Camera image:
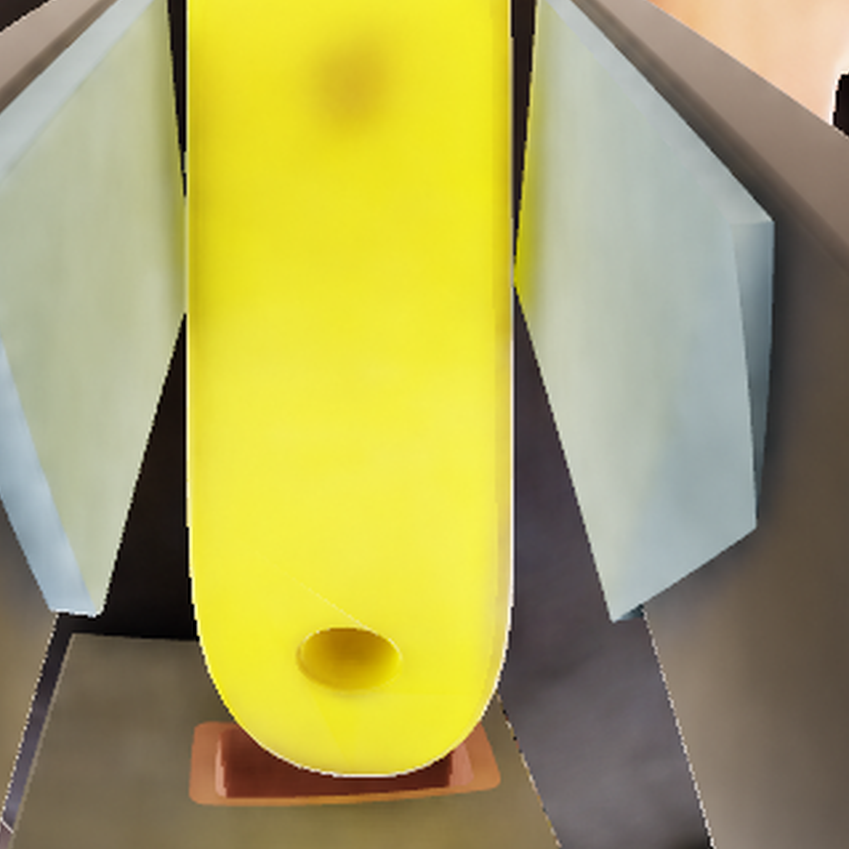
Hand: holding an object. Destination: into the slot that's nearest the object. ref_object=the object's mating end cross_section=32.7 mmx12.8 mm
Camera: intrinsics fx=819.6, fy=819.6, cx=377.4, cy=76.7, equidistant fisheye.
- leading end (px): (355, 745)
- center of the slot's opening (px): (342, 760)
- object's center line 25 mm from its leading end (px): (354, 623)
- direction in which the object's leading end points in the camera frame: [-0.01, 0.99, 0.13]
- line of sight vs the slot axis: 41 degrees
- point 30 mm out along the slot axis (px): (343, 599)
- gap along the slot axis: 4.4 mm
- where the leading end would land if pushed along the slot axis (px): (355, 764)
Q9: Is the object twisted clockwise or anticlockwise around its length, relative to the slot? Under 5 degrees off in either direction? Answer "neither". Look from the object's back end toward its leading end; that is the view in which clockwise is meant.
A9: clockwise
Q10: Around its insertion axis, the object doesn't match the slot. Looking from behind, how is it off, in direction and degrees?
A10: Clockwise by 10°
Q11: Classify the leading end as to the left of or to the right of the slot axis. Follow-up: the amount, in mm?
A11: 1.7 mm right
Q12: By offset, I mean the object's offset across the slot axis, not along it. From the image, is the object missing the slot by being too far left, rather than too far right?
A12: No
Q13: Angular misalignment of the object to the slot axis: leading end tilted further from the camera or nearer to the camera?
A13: further
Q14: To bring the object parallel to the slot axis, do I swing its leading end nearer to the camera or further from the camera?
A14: nearer
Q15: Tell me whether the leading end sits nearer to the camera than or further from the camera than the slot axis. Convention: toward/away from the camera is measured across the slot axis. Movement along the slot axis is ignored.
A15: nearer
